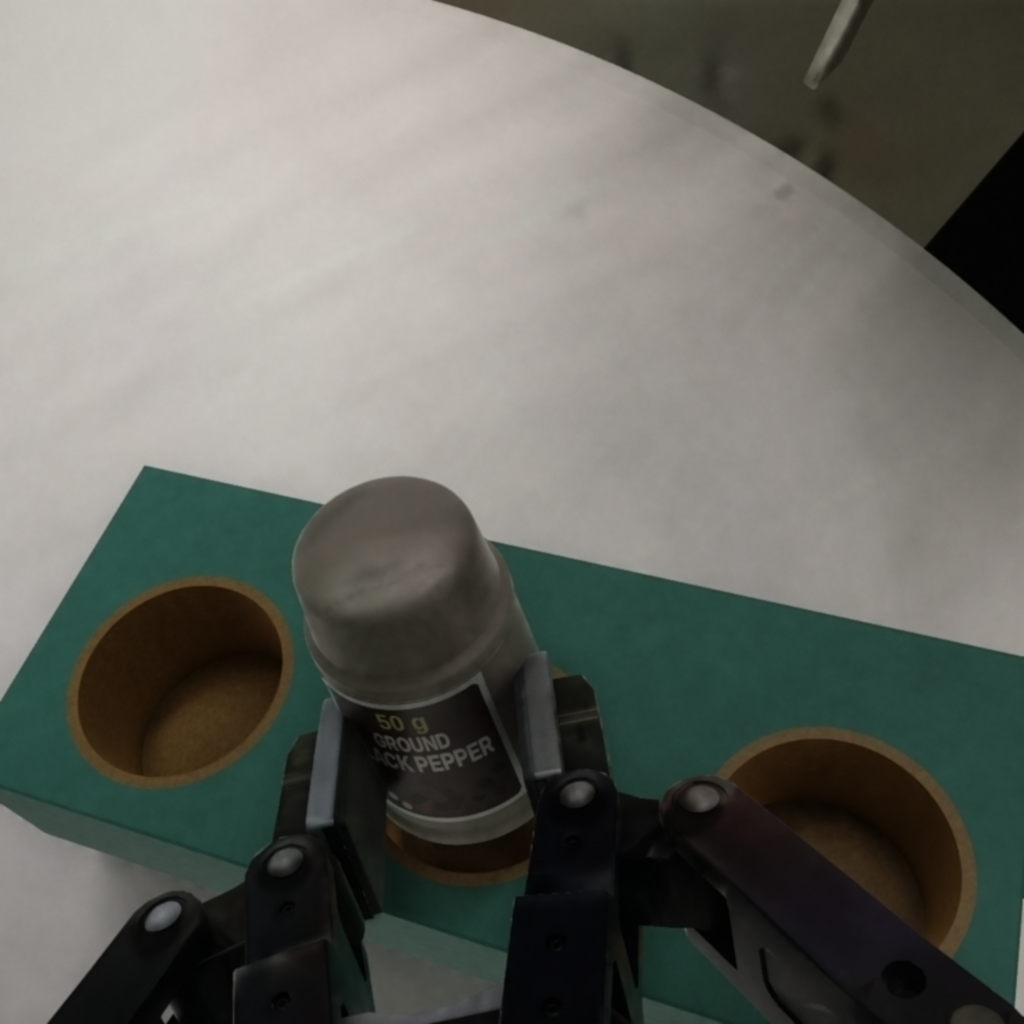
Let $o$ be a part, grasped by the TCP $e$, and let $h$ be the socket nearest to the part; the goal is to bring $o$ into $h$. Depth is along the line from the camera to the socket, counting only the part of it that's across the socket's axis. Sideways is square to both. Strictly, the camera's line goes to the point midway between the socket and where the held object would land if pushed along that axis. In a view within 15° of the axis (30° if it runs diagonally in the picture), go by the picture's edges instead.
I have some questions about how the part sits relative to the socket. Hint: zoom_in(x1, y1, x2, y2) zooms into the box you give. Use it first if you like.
zoom_in(280, 460, 790, 970)
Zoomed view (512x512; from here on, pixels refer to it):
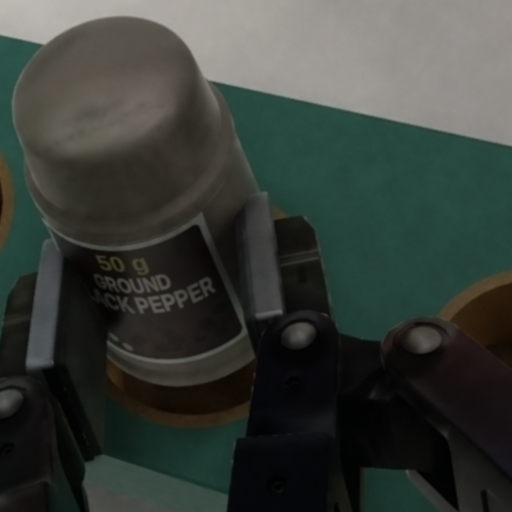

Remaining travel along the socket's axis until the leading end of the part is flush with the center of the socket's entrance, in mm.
7 mm

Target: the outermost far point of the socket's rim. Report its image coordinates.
(160, 205)

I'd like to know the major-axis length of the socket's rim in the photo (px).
230 px

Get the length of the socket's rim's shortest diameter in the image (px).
213 px

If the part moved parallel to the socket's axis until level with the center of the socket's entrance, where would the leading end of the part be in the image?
(195, 300)

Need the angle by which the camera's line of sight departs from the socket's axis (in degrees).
23 degrees

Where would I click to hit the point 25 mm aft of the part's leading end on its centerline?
(163, 223)

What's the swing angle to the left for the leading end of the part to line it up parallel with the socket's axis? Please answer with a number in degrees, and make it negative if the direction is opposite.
1

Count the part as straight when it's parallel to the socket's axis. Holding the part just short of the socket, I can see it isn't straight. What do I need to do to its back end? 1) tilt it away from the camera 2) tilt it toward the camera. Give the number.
2

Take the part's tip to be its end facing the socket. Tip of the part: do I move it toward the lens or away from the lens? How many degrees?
Away from the lens, 9°

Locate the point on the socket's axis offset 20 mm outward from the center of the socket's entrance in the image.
(183, 262)

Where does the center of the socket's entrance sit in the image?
(198, 299)

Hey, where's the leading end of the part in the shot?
(190, 288)

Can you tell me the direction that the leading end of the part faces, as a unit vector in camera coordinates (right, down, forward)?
[0.18, 0.66, 0.73]

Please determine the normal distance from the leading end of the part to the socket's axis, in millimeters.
1 mm
